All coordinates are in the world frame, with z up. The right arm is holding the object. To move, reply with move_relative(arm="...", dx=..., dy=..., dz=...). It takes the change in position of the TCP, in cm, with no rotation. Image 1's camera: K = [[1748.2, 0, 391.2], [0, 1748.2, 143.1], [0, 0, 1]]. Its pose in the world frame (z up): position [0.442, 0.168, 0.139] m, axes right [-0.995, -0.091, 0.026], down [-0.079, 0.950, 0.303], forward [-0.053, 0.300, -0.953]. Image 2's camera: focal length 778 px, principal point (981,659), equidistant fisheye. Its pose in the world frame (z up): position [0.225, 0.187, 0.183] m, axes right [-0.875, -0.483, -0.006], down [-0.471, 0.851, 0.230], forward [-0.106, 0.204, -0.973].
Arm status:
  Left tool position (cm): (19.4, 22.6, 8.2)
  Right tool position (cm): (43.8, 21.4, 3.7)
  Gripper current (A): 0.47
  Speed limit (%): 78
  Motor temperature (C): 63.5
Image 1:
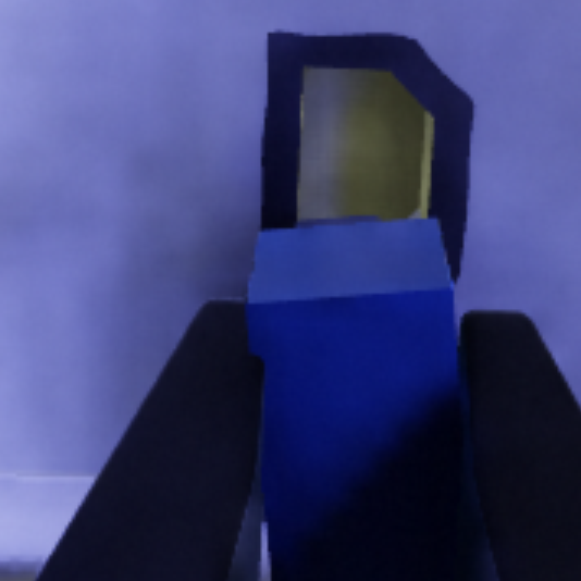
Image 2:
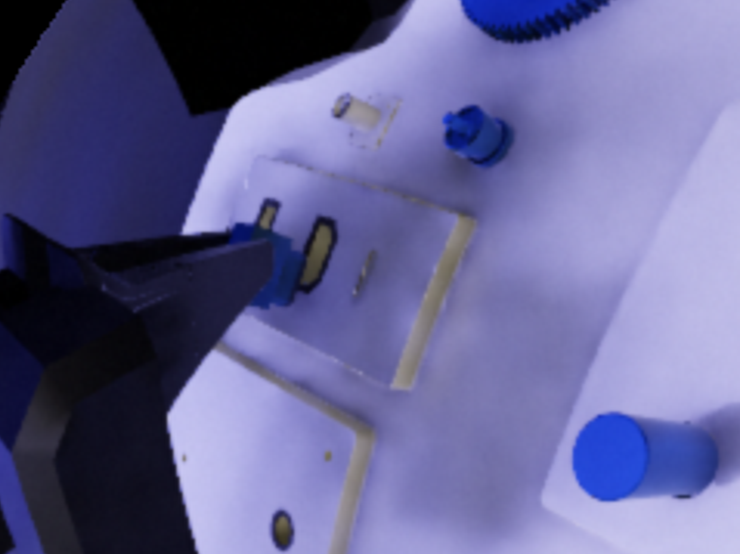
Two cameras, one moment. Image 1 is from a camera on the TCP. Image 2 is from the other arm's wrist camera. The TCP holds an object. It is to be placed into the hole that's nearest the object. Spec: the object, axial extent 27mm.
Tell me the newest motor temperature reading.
63.5 C
